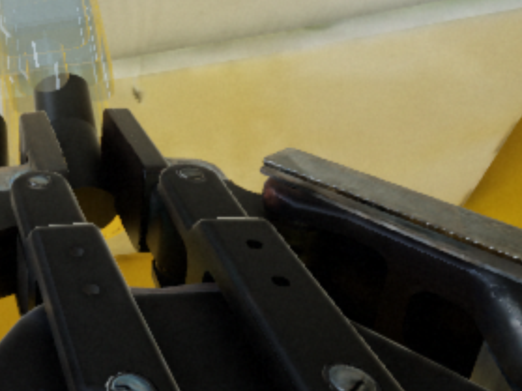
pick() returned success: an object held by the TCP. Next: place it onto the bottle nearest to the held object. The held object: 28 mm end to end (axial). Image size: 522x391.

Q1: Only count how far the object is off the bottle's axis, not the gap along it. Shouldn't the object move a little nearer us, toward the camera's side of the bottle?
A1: Yes

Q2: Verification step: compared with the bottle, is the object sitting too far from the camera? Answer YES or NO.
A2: YES

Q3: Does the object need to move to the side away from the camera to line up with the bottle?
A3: No

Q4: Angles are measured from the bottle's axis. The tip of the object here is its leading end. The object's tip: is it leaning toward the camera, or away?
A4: away

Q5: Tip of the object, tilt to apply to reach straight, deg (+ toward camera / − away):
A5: 10°

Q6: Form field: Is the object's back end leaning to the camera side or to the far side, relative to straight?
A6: The back end leans 10° to the camera side.

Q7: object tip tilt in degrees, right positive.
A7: -4

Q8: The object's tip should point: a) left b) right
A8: b

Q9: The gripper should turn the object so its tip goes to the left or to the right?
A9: So the tip goes to the right.

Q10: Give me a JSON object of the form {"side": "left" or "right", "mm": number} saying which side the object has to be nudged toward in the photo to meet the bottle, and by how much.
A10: {"side": "left", "mm": 2.2}
